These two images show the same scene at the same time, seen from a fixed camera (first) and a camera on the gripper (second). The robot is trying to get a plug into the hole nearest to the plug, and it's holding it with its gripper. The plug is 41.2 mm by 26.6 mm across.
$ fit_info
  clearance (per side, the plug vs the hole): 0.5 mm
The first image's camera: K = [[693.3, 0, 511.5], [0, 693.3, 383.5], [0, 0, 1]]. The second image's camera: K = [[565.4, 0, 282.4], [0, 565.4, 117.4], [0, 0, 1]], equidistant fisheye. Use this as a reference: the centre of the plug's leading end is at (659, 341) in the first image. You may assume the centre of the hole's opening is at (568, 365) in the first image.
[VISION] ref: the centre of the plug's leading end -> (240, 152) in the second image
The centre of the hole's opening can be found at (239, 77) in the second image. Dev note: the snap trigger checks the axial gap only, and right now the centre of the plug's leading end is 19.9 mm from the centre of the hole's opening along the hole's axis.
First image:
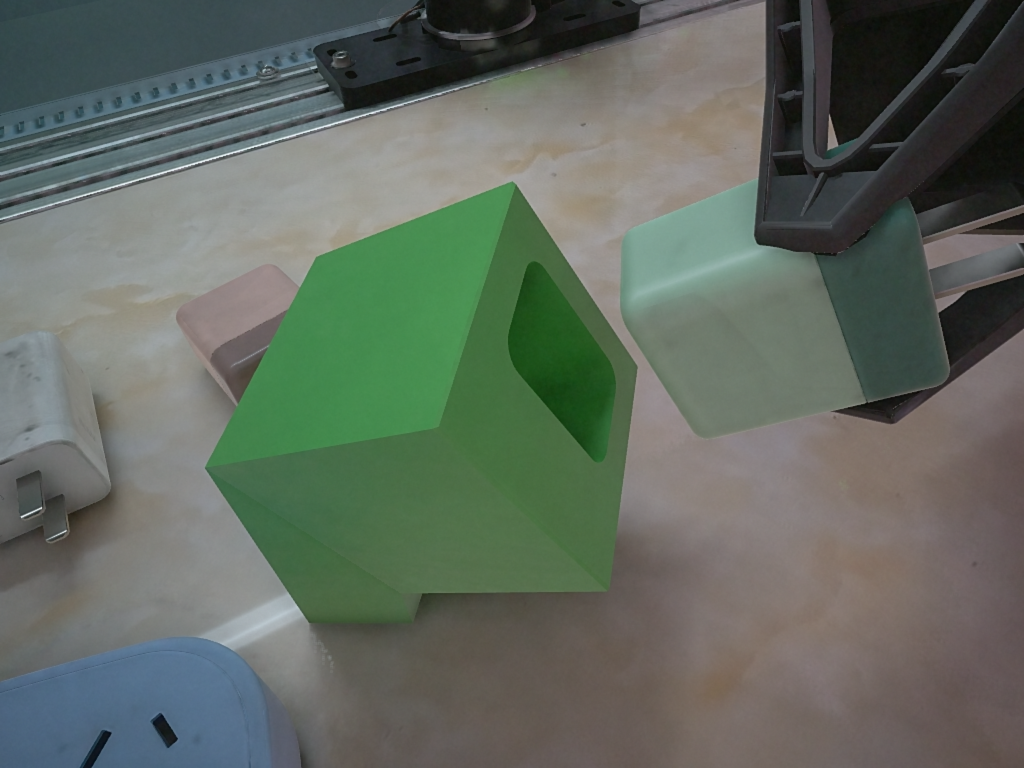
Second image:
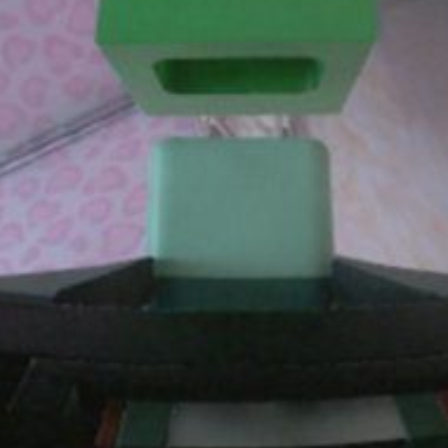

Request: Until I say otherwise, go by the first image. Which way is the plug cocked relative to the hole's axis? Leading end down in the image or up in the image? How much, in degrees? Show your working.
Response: Leading end at (659, 341)
50 mm back along its center line: (948, 250)
If it were straight, that would be at (957, 278)
The difference has a component of 29.2 px up in the image
At about 6.22 px/mm, that's 29.2 / 6.22 = 4.7 mm
Its tail end leans asin(4.7 / 50) = 5° that way, so its leading end points down in the image
Final answer: 5° down
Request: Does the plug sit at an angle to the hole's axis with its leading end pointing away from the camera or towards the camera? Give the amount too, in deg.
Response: 5° towards
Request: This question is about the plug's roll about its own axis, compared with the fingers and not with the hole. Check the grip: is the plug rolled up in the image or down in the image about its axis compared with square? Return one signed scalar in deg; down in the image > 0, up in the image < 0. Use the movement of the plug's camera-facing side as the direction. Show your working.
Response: Across its leading end, its midline runs from (615, 269) to (695, 401)
Square in the fingers, that would run from (615, 269) to (695, 401)
So it's rolled about 0°
Final answer: 0
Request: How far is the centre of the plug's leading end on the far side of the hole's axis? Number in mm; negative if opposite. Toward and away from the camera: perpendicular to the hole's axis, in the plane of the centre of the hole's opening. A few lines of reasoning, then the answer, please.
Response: The first image: leading end at (659, 341), hole at (568, 365)
The second image: leading end at (240, 152), hole at (239, 77)
Let g be the gap along the axis, d the offset away from the first image's camera, and s the offset downward in the first image
s ≈ -1.1 mm
In the first image it looks 18.2 mm out along the axis: 0.89 g + 0.45 d = 18.2
In the second image it looks 18.2 mm out along the axis: 0.94 g - 0.24 d + 0.24 s = 18.2
Solving: g = 19.9 mm, d = 1.1 mm
Final answer: 1.1
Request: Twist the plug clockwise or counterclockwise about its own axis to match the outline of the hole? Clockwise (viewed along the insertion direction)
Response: Counterclockwise
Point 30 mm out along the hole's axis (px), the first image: (709, 336)
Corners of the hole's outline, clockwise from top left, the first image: (531, 249), (618, 373), (603, 472), (502, 354)
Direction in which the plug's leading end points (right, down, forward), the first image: [-0.85, 0.27, 0.46]
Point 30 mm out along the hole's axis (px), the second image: (239, 195)
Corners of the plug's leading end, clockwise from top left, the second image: (150, 133), (329, 134), (315, 168), (164, 167)
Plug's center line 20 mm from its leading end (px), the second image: (240, 234)
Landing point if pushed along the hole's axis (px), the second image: (239, 75)
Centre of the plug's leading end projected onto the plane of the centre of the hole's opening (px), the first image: (570, 359)
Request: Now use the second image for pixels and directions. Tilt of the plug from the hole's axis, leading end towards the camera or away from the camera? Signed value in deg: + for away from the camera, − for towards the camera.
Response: 7
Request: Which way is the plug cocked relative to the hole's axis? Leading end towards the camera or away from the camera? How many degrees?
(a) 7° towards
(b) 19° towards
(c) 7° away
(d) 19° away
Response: c
